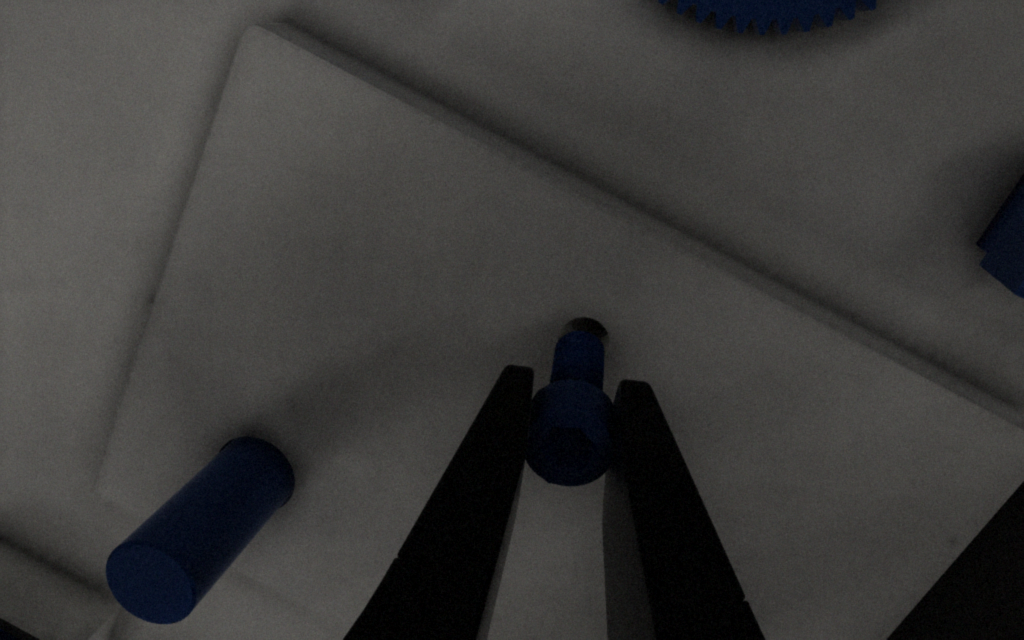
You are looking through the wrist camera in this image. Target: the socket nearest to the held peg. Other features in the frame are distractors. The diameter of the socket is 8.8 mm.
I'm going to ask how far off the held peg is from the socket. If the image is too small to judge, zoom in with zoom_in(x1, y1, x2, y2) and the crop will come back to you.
zoom_in(480, 250, 670, 440)
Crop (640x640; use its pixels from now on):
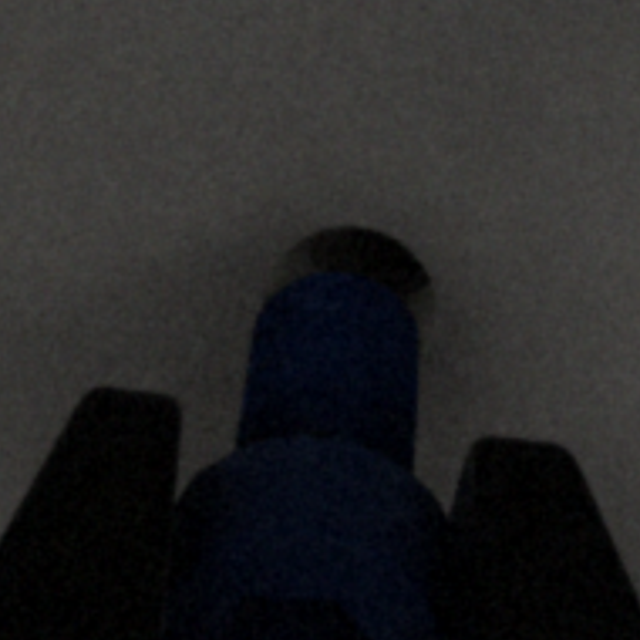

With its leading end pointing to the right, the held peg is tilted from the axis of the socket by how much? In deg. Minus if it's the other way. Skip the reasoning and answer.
-6

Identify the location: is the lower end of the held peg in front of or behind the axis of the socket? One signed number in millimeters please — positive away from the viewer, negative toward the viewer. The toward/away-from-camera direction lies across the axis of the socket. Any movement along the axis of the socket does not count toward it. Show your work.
Leading end at (335, 339), socket at (350, 310)
Gap along the axis ≈ 9.0 mm
Pushed straight in, it lands at (356, 278)
Its miss has a component of 32.5 px toward the viewer
Scale that way ≈ 18.06 px/mm
Offset = 32.5 / 18.06 = 1.8 mm
Final answer: -1.8

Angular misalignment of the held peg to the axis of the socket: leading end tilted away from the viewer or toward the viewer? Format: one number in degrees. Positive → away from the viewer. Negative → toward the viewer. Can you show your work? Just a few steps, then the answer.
If it were straight, the held peg would be seen about 22° from end-on
It's seen about 27° from end-on
Its back end leans 27 - 22 = 5° away from the viewer, so its leading end points toward the viewer
Final answer: -5
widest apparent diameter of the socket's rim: 173 px
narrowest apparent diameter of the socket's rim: 159 px
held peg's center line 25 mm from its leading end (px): (305, 616)
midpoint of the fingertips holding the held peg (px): (296, 477)
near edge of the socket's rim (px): (376, 233)
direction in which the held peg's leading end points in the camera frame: [0.12, -0.42, 0.90]
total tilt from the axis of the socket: 7°
